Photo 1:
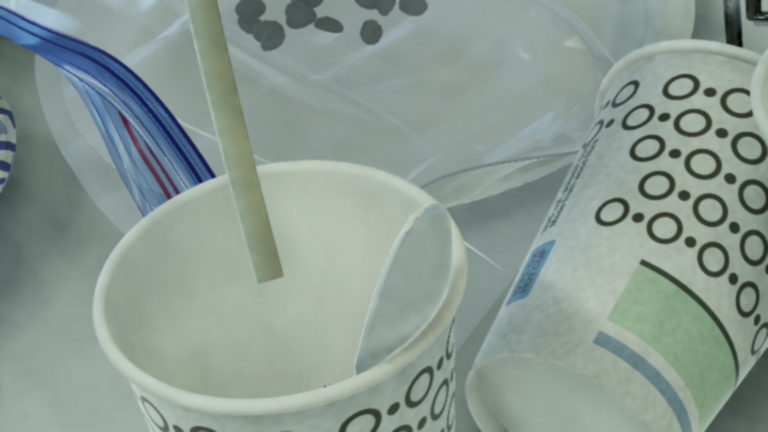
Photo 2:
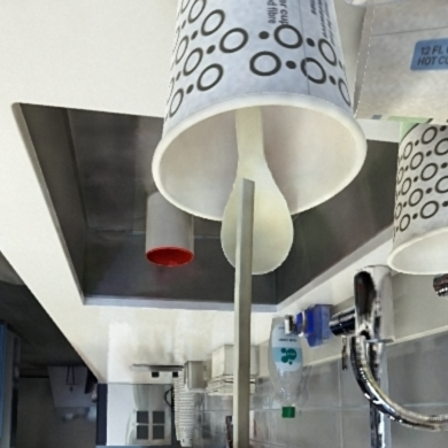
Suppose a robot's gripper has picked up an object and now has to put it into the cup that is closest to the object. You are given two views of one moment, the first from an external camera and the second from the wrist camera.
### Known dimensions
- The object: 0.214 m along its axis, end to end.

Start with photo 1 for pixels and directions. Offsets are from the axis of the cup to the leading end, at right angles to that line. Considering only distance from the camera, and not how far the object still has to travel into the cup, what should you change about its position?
Move it farther from the camera
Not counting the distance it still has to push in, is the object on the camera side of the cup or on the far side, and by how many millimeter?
On the camera side, 2.6 mm.
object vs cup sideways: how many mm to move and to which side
2.1 mm, right
